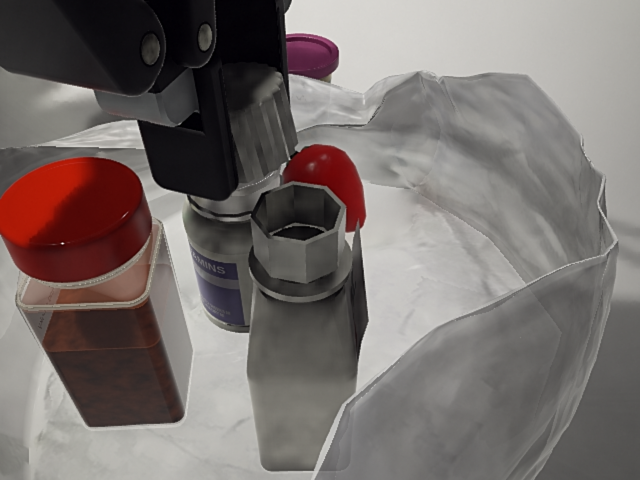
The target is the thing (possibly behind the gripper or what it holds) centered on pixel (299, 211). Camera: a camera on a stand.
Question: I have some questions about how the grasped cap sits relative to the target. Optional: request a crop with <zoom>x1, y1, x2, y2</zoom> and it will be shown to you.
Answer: <zoom>10, 0, 380, 370</zoom>
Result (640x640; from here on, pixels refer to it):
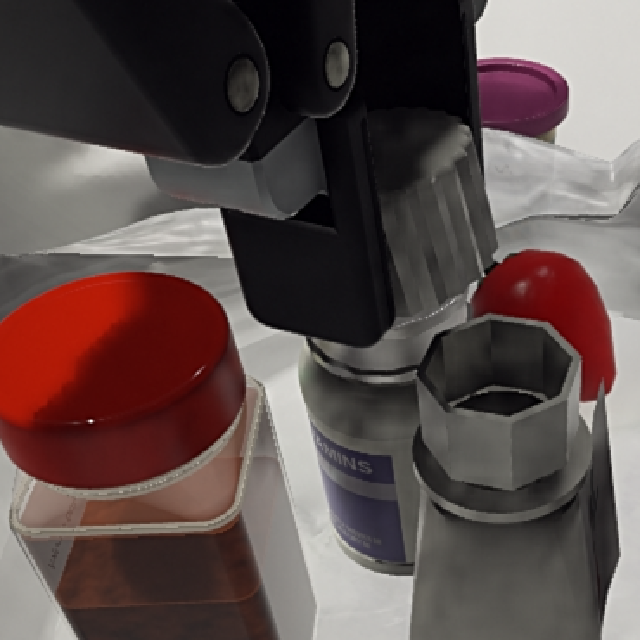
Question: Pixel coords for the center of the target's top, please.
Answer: (500, 365)
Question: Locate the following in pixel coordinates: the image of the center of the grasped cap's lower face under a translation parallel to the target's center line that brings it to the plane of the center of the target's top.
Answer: (405, 343)
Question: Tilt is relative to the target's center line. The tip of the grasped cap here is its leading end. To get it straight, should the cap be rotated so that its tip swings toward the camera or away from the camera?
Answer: Away from the camera
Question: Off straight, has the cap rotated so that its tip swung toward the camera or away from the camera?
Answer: Toward the camera
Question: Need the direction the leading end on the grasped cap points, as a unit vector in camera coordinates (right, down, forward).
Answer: [0.18, 0.75, 0.63]
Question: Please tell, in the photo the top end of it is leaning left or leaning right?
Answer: left
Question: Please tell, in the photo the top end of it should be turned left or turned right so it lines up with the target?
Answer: right
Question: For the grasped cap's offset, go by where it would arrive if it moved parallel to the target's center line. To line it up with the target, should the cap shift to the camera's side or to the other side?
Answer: the camera's side
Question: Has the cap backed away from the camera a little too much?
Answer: Yes
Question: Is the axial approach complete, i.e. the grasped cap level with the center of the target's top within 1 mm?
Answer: no
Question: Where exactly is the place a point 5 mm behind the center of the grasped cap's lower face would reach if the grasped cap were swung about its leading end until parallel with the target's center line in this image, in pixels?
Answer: (393, 236)
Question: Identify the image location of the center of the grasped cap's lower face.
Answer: (396, 262)
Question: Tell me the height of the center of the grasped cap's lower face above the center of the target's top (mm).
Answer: 16.6 mm
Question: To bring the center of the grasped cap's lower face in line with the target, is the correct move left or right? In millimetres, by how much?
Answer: right, 15.4 mm
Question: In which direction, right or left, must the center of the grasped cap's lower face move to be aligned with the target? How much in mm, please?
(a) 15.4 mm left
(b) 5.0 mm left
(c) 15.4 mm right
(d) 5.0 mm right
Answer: c
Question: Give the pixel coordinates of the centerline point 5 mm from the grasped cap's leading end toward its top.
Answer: (388, 235)
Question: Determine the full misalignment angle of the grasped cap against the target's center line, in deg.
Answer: 11 degrees
